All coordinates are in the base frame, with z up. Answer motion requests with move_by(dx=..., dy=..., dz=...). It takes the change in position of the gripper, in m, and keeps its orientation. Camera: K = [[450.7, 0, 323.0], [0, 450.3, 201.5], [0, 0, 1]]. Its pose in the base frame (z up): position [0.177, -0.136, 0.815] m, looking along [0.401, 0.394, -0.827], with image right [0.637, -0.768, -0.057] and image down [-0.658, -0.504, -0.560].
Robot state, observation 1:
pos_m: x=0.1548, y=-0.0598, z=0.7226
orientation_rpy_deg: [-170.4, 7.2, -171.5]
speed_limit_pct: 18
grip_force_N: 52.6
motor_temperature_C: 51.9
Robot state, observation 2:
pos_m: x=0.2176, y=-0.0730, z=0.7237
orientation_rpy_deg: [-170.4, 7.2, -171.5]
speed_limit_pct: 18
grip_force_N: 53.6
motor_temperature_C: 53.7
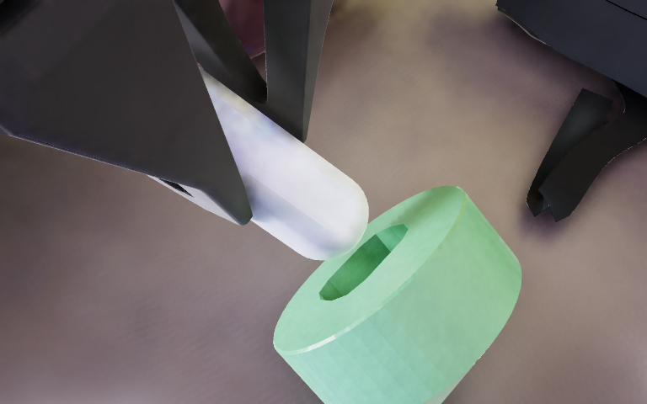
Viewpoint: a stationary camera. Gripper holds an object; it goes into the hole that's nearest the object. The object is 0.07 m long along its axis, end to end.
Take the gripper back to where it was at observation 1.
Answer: move_by(dx=-0.0628, dy=0.0132, dz=-0.0011)
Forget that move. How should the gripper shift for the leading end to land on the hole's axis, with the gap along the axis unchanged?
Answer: move_by(dx=-0.0034, dy=-0.0005, dz=0.0010)
